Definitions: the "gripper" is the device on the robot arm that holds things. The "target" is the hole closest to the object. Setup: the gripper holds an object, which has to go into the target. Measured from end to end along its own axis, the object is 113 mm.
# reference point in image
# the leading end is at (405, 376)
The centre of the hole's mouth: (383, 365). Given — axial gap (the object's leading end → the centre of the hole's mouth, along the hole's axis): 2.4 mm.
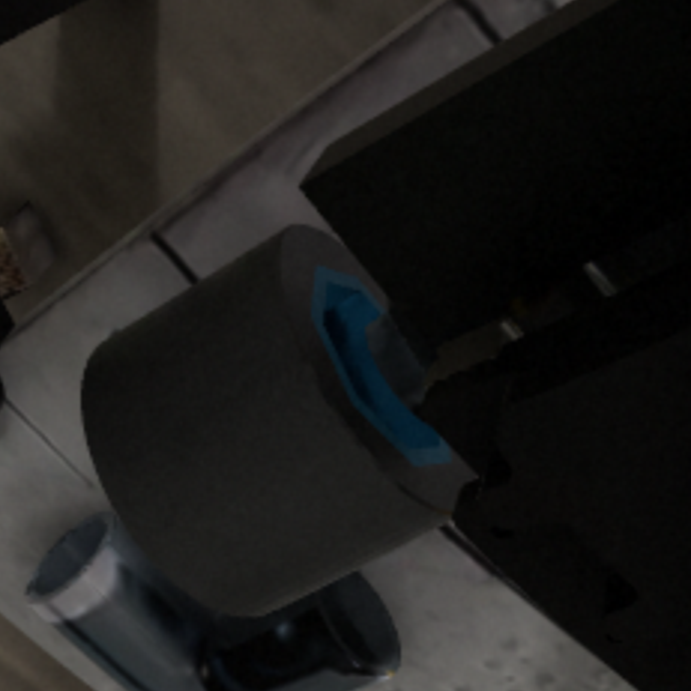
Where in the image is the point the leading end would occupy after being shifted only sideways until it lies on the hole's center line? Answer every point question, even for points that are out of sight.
(394, 359)
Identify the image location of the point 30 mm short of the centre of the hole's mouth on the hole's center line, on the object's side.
(532, 276)
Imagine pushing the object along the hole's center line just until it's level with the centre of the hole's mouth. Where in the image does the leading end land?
(394, 382)
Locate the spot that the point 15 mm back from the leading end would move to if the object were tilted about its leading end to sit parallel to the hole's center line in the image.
(479, 332)
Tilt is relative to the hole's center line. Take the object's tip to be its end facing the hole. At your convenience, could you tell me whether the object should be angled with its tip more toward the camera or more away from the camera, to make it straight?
Away
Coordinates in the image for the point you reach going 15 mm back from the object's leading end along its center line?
(476, 326)
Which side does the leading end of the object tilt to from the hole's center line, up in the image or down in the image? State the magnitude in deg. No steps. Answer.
Down, 5°
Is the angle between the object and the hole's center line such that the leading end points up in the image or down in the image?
Down
